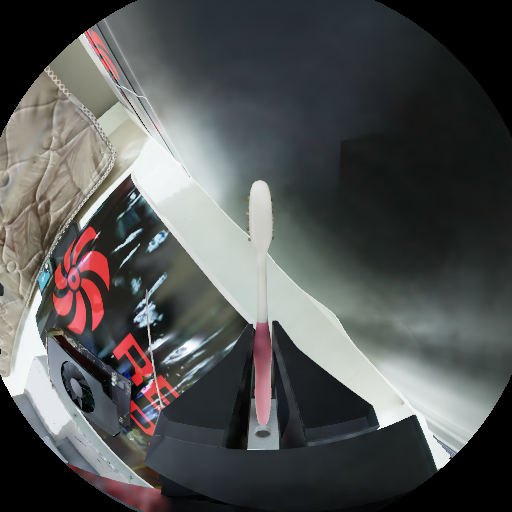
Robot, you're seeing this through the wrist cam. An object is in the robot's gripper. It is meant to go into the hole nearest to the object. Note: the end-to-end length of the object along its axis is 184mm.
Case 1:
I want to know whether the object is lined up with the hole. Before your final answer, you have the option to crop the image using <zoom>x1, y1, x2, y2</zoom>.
<zoom>220, 370, 320, 470</zoom>
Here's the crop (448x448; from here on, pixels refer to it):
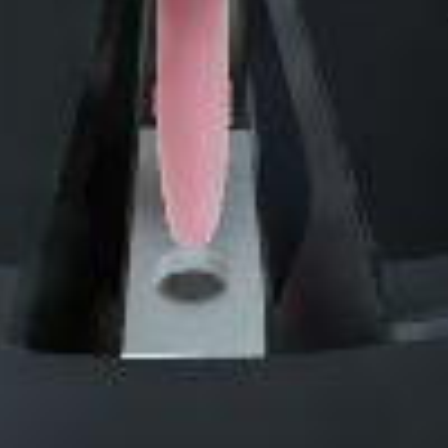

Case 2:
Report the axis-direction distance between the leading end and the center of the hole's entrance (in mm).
1

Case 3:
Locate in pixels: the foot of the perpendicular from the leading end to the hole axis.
[191, 272]

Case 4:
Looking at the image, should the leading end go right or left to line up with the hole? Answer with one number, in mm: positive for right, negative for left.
0

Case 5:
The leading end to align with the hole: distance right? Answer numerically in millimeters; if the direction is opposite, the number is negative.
0

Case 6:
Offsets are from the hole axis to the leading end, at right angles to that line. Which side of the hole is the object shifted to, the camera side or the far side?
The far side, 7 mm.

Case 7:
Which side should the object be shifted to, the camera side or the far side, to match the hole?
The camera side, 7 mm.

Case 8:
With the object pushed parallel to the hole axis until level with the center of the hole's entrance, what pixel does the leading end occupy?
[193, 246]

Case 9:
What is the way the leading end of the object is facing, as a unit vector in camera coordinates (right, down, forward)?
[0.02, 0.98, 0.18]

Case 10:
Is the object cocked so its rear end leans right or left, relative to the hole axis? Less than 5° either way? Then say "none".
none

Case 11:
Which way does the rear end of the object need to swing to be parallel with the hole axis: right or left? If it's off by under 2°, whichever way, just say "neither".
neither

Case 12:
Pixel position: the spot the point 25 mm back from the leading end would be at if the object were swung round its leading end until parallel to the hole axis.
[192, 184]

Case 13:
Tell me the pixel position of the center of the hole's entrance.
[191, 275]

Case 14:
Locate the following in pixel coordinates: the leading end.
[193, 243]

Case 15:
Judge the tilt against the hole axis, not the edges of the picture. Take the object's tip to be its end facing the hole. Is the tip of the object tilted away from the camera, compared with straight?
No

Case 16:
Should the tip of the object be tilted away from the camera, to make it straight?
Yes
